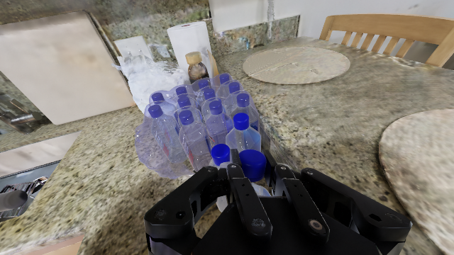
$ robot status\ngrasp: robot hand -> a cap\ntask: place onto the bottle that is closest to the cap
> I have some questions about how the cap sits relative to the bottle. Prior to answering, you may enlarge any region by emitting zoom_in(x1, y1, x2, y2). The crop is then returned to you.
zoom_in(210, 130, 310, 230)
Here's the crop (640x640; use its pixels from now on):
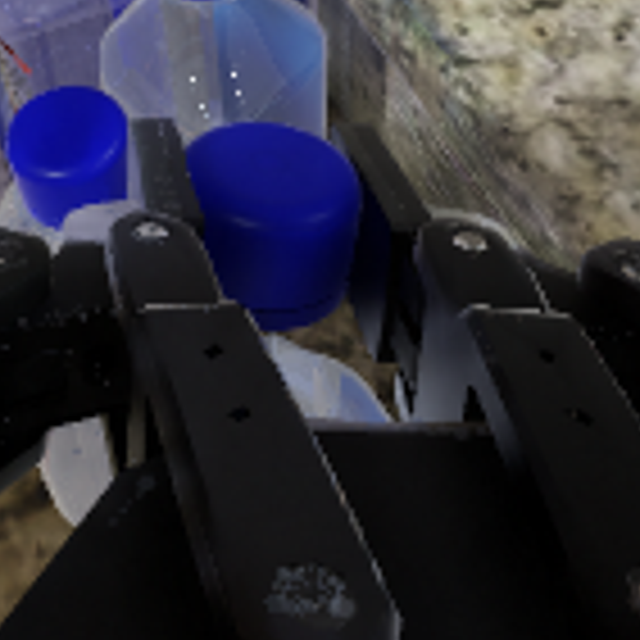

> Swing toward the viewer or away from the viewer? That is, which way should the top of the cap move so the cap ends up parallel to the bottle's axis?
toward

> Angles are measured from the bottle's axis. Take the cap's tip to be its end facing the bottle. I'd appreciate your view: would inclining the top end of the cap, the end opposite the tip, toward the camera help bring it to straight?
Yes

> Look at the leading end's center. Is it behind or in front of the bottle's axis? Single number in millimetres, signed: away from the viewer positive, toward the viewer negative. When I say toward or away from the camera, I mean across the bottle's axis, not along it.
8.7

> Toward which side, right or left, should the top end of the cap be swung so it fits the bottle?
left

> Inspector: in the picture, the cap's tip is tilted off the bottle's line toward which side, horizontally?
Left
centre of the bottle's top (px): [268, 396]
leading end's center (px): [256, 266]
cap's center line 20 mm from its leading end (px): [269, 165]
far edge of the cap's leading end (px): [249, 210]
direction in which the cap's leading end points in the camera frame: [-0.03, 0.91, 0.41]
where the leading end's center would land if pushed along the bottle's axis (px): [262, 349]
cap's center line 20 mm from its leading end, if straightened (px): [252, 193]
